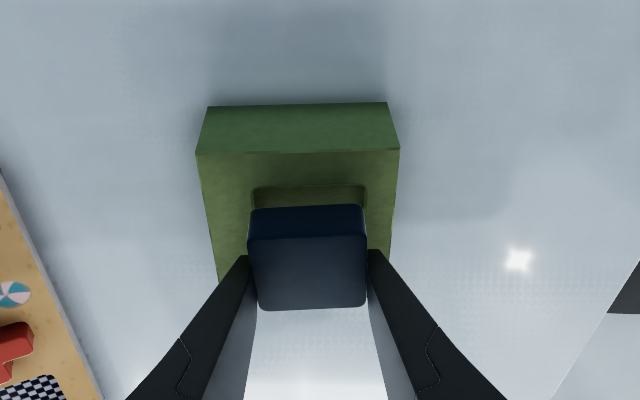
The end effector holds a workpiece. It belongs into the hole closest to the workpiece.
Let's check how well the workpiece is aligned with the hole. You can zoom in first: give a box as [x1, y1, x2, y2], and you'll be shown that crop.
[190, 100, 410, 320]
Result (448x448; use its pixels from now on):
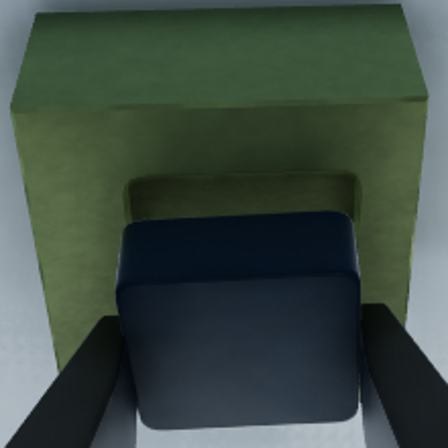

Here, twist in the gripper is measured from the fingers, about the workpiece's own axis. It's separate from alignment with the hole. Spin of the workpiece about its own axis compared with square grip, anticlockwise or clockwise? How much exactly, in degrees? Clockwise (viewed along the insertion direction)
0°

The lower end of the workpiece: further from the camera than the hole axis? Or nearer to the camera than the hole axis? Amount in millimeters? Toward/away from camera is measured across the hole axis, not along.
further, 0.3 mm

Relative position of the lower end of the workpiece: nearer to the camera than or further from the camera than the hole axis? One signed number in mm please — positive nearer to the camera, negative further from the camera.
-0.3

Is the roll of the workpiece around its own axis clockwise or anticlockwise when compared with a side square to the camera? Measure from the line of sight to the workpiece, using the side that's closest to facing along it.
anticlockwise

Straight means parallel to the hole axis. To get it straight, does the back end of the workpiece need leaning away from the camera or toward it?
Toward the camera

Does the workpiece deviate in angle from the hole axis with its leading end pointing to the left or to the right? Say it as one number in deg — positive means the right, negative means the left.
+1

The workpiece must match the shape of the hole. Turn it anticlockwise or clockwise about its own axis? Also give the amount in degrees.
clockwise, 2°

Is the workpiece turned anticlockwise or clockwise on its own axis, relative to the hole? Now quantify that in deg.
anticlockwise, 2°

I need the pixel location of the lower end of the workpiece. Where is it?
(243, 294)

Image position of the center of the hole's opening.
(244, 265)

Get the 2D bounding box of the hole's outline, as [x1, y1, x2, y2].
[120, 169, 363, 349]

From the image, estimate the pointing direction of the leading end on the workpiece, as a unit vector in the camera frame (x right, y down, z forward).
[-0.02, -0.66, 0.75]

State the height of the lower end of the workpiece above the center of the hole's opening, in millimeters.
6.1 mm

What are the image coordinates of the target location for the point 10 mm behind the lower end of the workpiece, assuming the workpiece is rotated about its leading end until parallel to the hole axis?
(244, 344)

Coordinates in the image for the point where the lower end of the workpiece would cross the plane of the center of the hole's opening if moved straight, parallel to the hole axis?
(242, 266)
